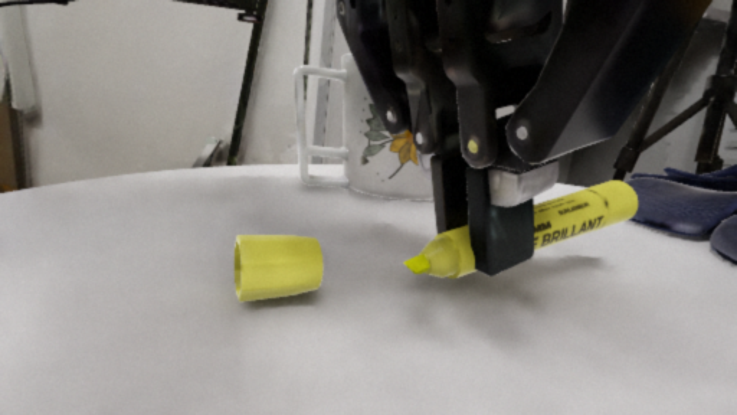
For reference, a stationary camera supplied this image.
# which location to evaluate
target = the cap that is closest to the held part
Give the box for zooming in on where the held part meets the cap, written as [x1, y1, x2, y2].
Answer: [280, 120, 560, 400]
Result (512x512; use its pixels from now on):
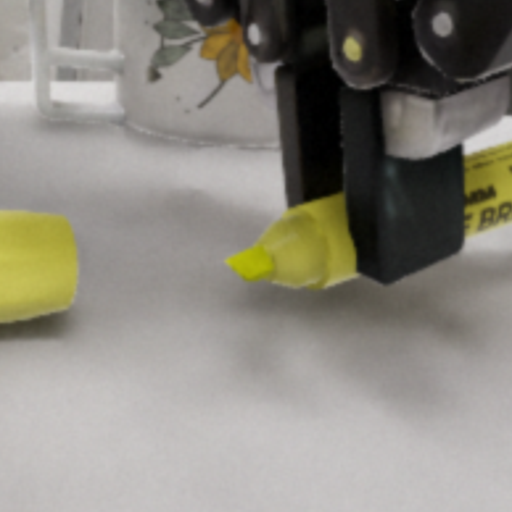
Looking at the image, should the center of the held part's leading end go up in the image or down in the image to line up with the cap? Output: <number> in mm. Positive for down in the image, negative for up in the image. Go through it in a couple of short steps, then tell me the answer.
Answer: Leading end at (230, 269), cap at (63, 261)
Gap along the axis ≈ 29.1 mm
Pushed straight in, it lands at (74, 280)
Its miss has a component of 19.4 px down in the image
Scale that way ≈ 6.03 px/mm
Offset = 19.4 / 6.03 = 3.2 mm
Answer: -3.2
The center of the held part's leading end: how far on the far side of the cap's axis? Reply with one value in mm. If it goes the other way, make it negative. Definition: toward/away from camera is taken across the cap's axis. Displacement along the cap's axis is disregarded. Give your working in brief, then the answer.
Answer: Leading end at (230, 269), cap at (63, 261)
Gap along the axis ≈ 29.1 mm
Pushed straight in, it lands at (74, 280)
Its miss has a component of 10.5 px closer to the camera
Scale that way ≈ 1.81 px/mm
Offset = 10.5 / 1.81 = 5.8 mm
Answer: -5.8
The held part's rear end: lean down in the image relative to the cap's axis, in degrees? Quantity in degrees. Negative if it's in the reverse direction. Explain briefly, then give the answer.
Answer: Leading end at (230, 269)
50 mm back along its center line: (435, 203)
If it were straight, that would be at (443, 253)
The difference has a component of 50.5 px up in the image
At about 4.88 px/mm, that's 50.5 / 4.88 = 10.3 mm
Its rear end leans asin(10.3 / 50) = 12° that way, so its leading end points down in the image
Answer: -12
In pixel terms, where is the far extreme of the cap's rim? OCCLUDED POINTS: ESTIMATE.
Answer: (51, 263)
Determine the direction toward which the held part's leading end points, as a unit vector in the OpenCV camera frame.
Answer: [-0.88, 0.21, -0.42]
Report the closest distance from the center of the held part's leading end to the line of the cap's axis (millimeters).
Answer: 6.6
